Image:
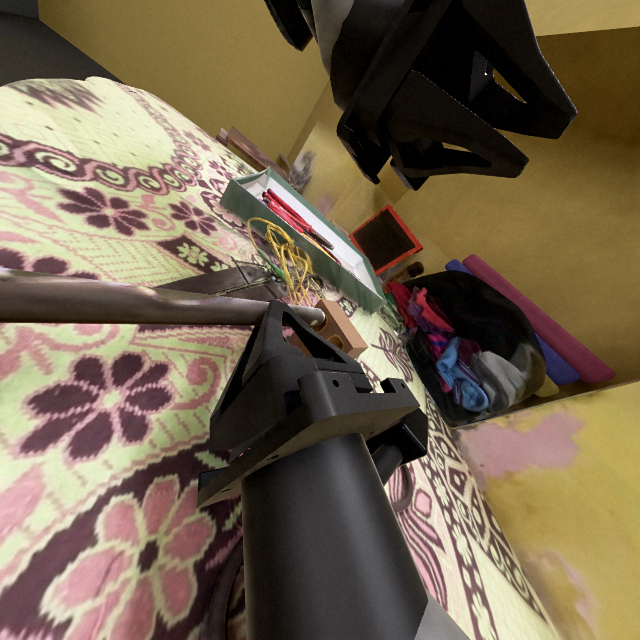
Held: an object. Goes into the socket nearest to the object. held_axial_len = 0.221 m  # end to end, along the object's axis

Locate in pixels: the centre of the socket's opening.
(319, 322)

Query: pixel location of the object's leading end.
(318, 317)

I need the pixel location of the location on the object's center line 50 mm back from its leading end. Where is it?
(280, 315)

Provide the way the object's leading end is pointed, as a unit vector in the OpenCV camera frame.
[0.61, 0.03, 0.79]

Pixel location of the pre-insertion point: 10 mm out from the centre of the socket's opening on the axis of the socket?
(312, 321)

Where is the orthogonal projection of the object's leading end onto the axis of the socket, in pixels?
(317, 321)

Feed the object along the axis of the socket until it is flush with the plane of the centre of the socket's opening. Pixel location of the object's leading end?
(319, 318)

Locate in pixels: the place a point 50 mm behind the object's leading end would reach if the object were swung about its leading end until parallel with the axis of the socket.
(277, 312)

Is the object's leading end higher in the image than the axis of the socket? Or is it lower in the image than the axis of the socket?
higher

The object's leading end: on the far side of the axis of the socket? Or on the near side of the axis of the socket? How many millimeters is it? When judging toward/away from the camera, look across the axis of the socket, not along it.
near side, 0.3 mm

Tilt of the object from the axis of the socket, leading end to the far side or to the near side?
far side

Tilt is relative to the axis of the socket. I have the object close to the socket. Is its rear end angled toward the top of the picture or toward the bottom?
Bottom

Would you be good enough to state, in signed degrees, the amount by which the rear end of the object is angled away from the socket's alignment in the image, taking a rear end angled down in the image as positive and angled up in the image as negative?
+2.8°
